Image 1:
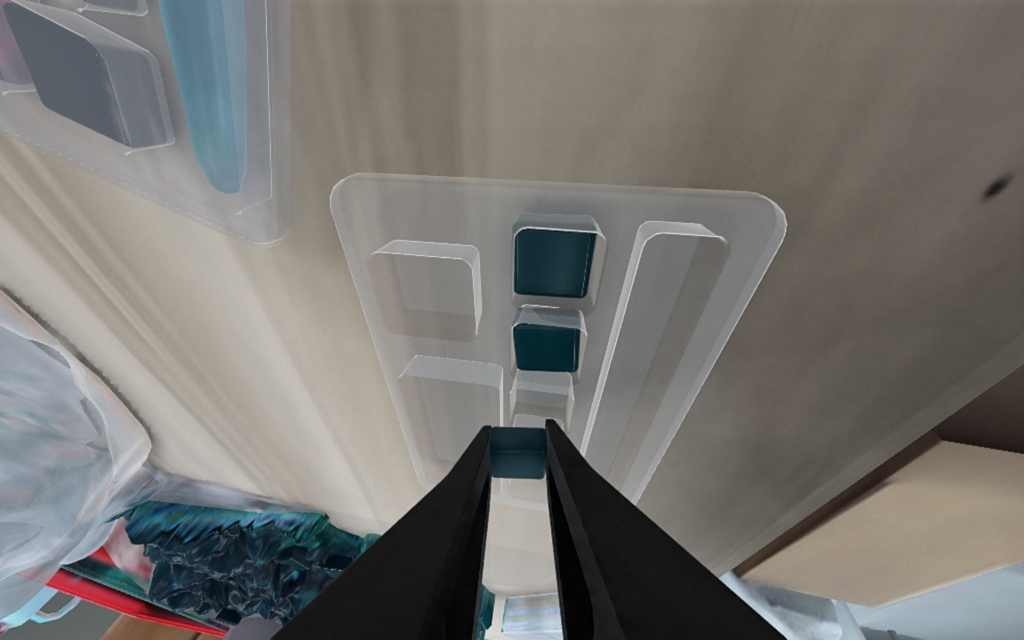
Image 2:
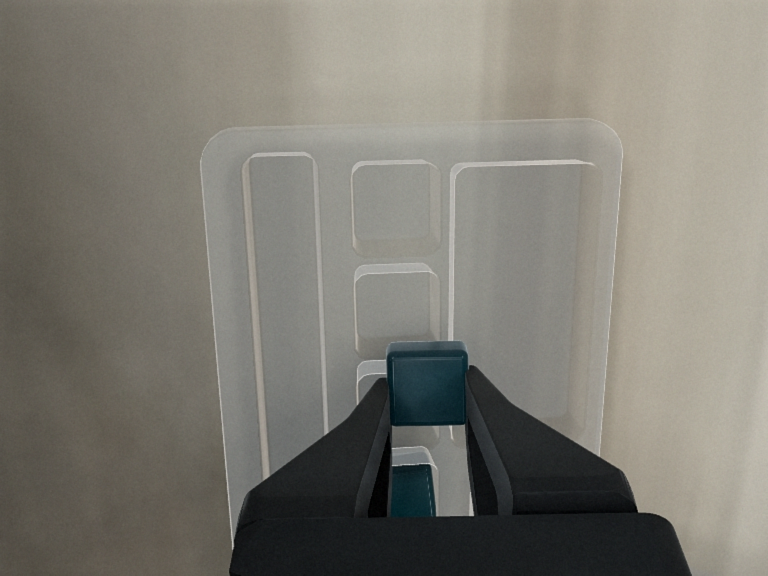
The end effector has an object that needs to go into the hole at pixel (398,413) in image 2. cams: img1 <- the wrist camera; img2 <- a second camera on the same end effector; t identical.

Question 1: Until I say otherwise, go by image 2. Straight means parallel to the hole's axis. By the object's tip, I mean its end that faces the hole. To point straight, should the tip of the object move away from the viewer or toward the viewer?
toward
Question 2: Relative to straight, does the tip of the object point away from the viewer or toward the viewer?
away
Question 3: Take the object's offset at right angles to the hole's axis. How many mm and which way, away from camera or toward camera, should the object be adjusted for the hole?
9.9 mm away from the camera.
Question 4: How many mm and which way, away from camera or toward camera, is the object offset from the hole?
9.9 mm toward the camera.
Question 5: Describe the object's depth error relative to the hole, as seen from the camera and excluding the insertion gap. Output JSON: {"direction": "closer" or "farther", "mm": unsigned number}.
{"direction": "closer", "mm": 9.9}
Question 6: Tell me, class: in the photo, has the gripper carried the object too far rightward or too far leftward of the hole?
It has carried it too far rightward.
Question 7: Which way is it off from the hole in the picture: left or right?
Right
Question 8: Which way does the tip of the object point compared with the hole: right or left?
Right
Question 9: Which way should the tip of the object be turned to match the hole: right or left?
Left
